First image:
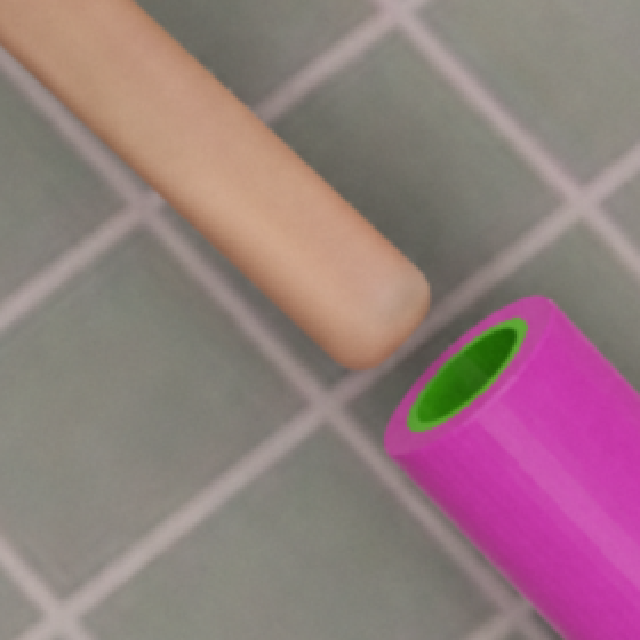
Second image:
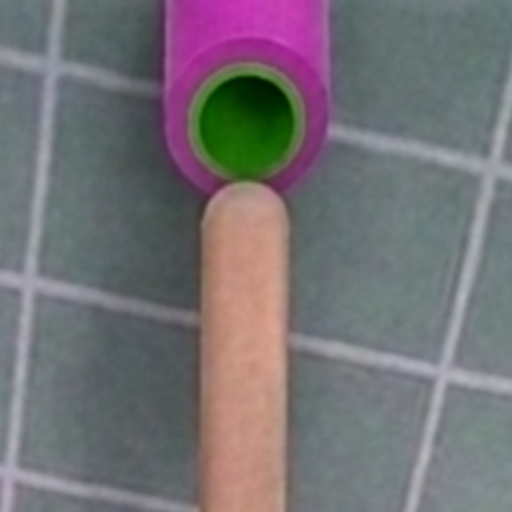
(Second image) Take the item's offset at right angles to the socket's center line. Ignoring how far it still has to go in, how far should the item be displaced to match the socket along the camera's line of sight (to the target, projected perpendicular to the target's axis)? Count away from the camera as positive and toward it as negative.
-7.4 mm
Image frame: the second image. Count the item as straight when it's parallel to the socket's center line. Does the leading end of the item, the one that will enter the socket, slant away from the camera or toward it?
toward
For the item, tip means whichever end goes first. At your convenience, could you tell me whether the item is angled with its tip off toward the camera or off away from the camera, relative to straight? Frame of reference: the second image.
Toward
